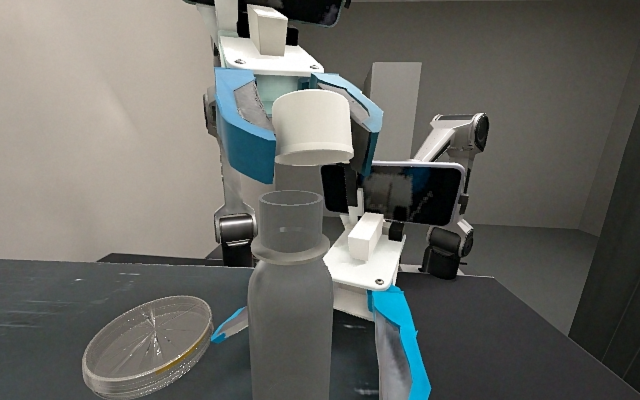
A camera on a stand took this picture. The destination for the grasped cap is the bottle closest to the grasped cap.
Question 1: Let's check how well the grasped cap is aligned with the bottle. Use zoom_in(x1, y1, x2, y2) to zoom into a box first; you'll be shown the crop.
zoom_in(210, 30, 420, 240)
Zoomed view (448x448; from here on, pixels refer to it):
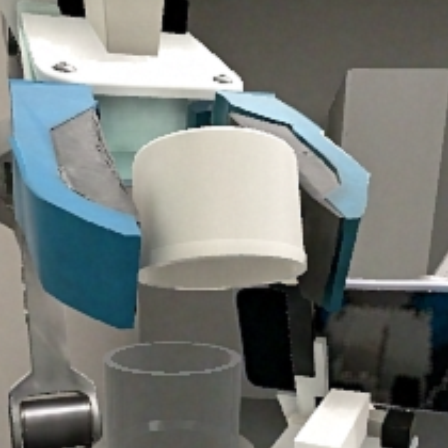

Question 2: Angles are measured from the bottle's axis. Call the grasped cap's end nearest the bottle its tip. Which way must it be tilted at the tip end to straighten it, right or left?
left

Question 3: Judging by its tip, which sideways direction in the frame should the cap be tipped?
Left

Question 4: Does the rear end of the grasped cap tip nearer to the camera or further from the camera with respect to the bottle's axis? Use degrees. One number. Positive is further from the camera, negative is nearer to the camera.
16

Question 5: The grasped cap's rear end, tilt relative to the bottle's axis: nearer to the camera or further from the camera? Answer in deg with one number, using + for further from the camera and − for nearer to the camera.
16

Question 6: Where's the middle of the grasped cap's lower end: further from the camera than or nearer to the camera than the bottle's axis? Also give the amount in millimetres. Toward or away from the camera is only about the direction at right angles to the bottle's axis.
Unclear from this view: somewhere between 9 mm nearer and 1 mm further. I'd look again from closer, or from another side.
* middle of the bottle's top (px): (173, 356)
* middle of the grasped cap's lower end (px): (220, 275)
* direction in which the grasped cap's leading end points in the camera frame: [0.05, 1.00, -0.01]
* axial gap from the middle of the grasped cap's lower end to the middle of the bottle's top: 21 mm
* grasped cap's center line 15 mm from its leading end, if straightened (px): (222, 210)
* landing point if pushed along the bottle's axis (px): (218, 358)
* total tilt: 16°
